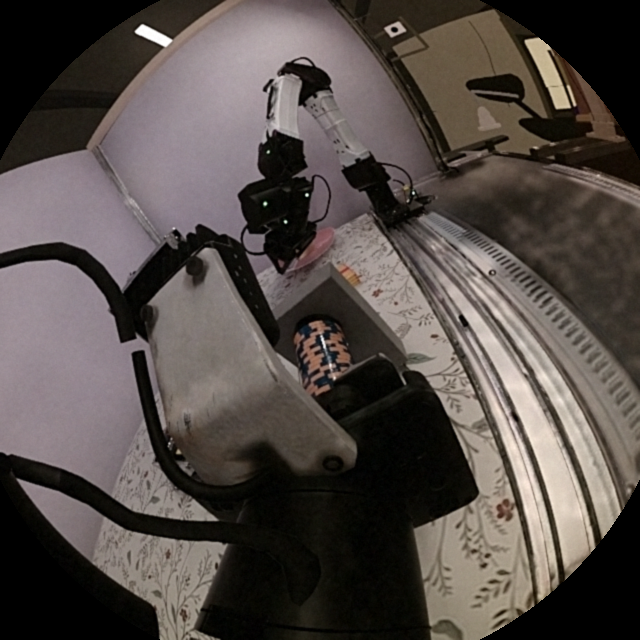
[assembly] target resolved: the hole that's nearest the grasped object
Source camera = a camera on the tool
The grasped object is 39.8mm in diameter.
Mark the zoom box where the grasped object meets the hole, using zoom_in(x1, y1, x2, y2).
zoom_in(260, 300, 380, 420)
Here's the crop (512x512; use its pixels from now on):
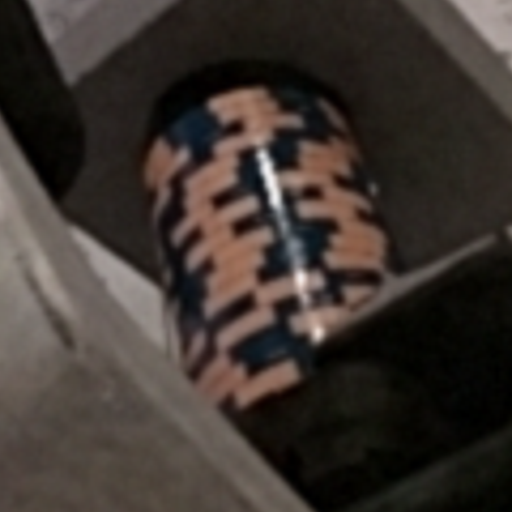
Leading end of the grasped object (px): [249, 168]
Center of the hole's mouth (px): [250, 149]
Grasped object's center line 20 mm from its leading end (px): [274, 249]
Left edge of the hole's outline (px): [142, 145]
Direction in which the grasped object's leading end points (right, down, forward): [-0.22, -0.64, 0.73]
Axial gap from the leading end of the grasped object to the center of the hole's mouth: 6.0 mm
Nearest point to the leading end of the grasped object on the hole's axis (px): [250, 169]
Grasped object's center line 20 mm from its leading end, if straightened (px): [247, 243]
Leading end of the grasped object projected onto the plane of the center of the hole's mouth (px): [249, 148]
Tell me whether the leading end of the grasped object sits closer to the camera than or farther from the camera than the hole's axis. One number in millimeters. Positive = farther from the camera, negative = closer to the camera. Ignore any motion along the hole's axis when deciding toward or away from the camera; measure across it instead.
-0.2
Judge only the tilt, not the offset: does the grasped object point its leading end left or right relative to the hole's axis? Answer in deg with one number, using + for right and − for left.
-14
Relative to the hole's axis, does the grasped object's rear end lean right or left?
Right
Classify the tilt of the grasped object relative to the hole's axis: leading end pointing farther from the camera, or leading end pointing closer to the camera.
Closer
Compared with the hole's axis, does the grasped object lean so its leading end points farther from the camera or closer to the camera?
Closer
